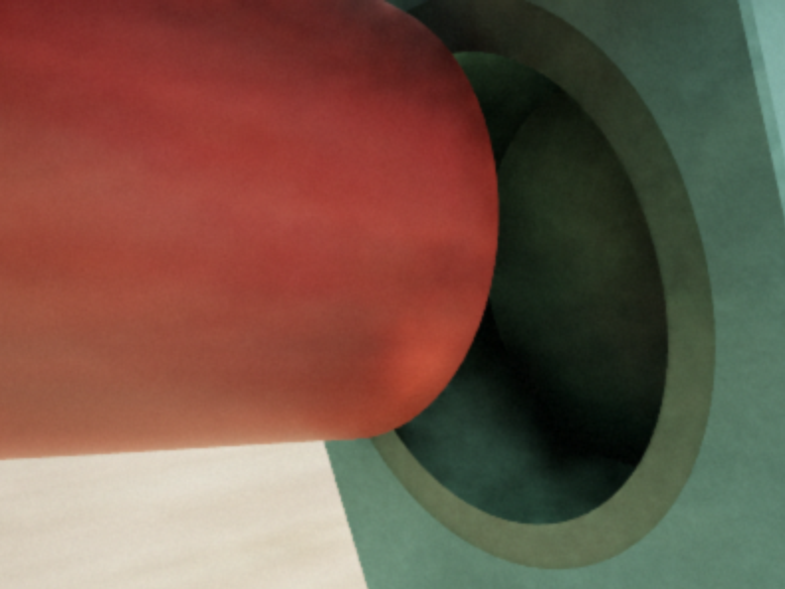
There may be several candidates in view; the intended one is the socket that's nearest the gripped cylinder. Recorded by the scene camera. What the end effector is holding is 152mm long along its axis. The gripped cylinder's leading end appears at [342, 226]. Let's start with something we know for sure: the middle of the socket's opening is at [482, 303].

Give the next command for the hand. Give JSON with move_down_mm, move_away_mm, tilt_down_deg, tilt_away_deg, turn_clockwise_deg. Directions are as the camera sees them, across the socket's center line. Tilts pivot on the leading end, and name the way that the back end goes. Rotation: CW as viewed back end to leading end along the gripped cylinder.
{"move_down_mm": 8.2, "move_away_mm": -7.8, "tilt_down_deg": 12, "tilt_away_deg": 7, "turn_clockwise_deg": 0}
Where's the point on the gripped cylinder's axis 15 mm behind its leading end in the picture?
[188, 192]
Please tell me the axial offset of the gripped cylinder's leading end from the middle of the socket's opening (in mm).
8.6
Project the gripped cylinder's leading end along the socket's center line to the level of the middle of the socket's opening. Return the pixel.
[415, 222]
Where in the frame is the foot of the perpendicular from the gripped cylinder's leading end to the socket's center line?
[412, 315]
